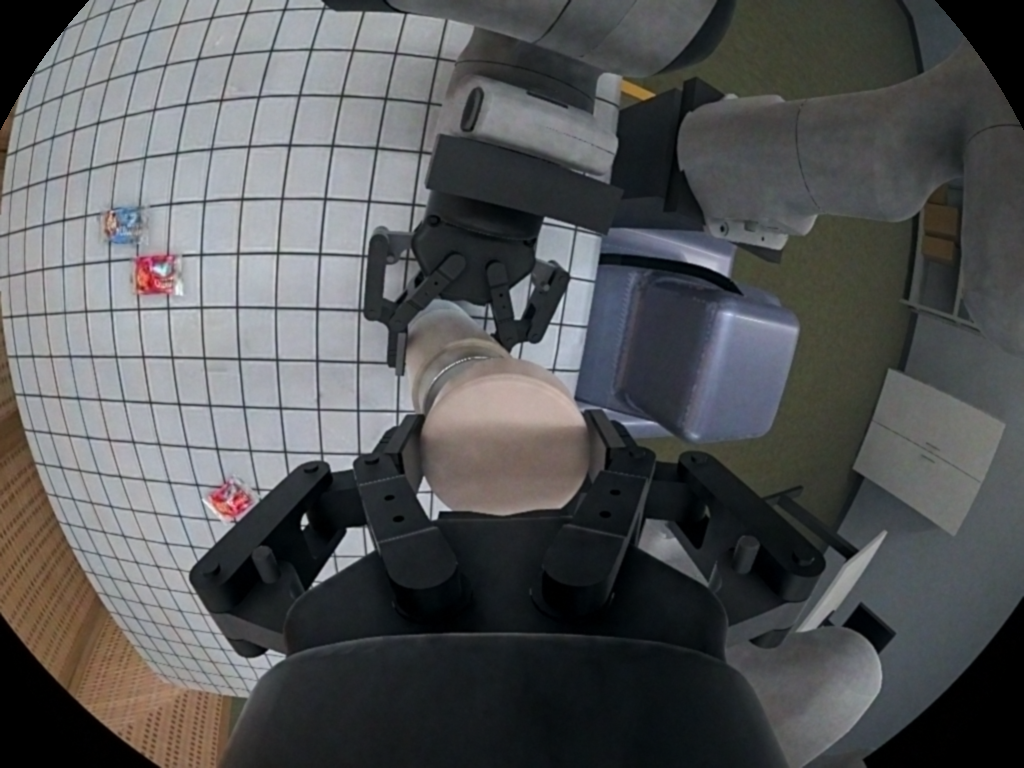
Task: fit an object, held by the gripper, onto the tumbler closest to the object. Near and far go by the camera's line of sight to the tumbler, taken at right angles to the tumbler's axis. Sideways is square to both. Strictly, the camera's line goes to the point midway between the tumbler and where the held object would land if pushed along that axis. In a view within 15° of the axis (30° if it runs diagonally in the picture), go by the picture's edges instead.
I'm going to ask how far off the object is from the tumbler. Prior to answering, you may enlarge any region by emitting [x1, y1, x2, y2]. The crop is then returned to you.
[360, 280, 630, 550]
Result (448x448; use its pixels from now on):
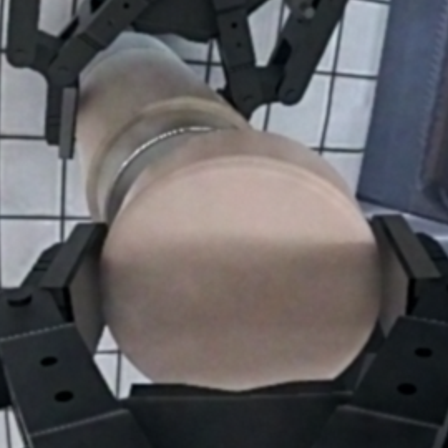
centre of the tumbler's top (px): (194, 214)
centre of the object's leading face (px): (240, 250)
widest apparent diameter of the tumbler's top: 183 px
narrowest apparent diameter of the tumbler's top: 162 px
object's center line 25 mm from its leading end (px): (240, 297)
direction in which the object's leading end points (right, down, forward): [-0.02, -0.30, 0.95]
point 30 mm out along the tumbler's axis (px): (219, 259)
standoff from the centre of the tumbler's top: 38.4 mm
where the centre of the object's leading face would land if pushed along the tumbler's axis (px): (204, 193)

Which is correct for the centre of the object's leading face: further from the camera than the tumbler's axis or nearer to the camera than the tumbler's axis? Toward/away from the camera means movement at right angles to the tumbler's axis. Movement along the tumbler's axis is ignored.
nearer

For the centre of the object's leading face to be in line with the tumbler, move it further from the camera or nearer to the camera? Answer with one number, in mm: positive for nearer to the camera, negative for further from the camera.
-4.3

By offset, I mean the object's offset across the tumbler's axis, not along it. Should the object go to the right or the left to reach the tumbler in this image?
The left

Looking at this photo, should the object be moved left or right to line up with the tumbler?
It should be moved left.

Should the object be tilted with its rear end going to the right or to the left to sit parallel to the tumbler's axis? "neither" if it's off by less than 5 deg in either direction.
right

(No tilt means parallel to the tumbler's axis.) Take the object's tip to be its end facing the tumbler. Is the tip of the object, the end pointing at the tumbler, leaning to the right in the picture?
Yes

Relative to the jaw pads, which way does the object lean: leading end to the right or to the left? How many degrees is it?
0 deg

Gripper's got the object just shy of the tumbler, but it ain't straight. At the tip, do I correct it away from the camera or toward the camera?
Toward

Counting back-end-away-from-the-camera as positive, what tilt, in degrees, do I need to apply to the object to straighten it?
11 degrees
